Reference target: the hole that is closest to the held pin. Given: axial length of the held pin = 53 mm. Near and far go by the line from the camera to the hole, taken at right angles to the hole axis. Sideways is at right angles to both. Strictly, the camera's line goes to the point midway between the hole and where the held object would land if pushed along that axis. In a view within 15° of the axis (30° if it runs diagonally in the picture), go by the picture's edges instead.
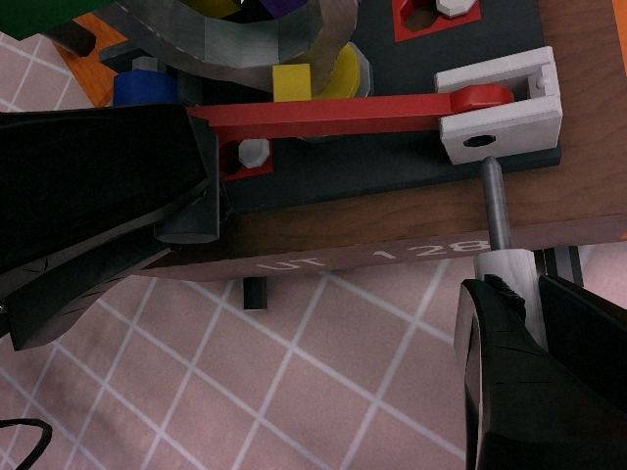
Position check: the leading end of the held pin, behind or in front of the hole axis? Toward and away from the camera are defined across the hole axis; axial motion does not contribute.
Behind

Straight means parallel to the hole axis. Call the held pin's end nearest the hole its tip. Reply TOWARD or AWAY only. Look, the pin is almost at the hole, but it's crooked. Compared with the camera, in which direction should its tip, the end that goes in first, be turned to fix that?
TOWARD

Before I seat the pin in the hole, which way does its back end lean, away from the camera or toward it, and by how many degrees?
Toward the camera, by 4.0 degrees.

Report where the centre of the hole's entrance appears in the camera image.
[479, 141]

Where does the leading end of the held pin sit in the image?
[489, 157]

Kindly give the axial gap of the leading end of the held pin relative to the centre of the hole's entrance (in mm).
4.0 mm

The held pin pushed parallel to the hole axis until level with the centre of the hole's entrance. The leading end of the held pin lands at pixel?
[487, 143]
